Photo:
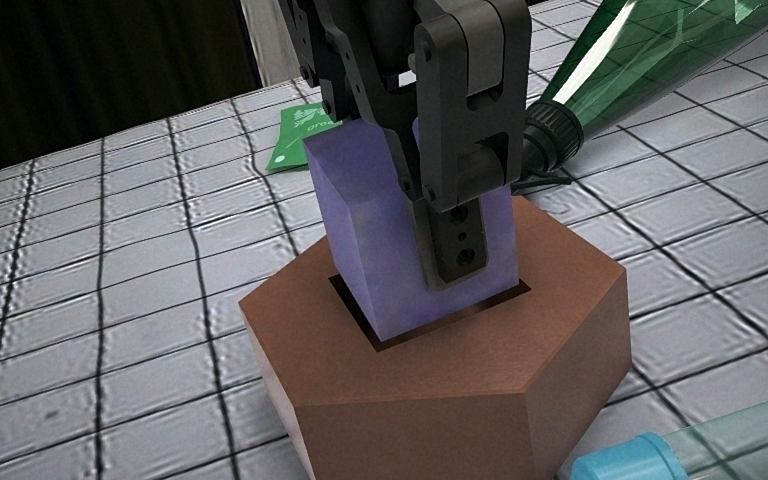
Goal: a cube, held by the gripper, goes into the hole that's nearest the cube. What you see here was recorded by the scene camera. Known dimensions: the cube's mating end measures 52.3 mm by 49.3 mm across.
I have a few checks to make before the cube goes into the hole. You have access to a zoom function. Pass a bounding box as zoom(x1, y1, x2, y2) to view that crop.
zoom(260, 60, 650, 450)
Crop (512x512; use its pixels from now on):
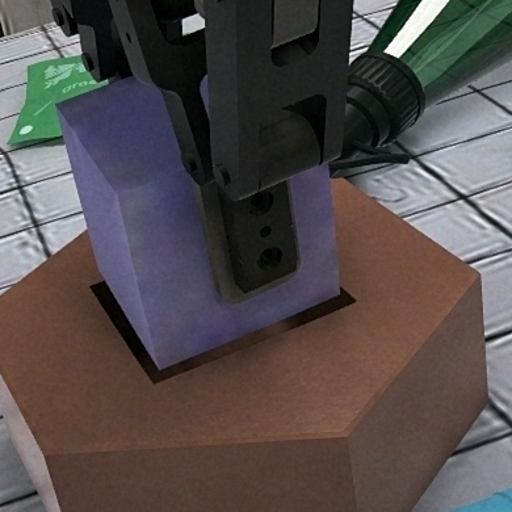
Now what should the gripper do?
Tilt the cube's top 7° further from the camera, pivoting on its lower end. Then guide it straight in.
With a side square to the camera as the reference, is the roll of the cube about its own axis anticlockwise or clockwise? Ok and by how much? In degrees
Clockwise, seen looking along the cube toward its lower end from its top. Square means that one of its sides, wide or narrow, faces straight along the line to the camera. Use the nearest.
19° anticlockwise
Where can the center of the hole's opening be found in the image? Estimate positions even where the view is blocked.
[214, 294]
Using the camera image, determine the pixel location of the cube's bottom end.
[211, 281]
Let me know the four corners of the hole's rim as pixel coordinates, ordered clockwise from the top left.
[82, 288], [262, 219], [359, 301], [155, 385]
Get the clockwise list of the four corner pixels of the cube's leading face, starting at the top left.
[92, 269], [255, 205], [341, 294], [160, 371]
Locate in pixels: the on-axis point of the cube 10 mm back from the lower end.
[206, 252]
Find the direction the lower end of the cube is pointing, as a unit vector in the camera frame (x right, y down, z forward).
[0.17, 0.79, 0.58]
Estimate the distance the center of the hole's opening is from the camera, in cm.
31.2 cm
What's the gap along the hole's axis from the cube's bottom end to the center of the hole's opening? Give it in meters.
0.0042 m
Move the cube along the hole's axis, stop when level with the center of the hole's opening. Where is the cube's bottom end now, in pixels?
[214, 294]
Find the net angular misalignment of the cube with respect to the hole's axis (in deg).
7
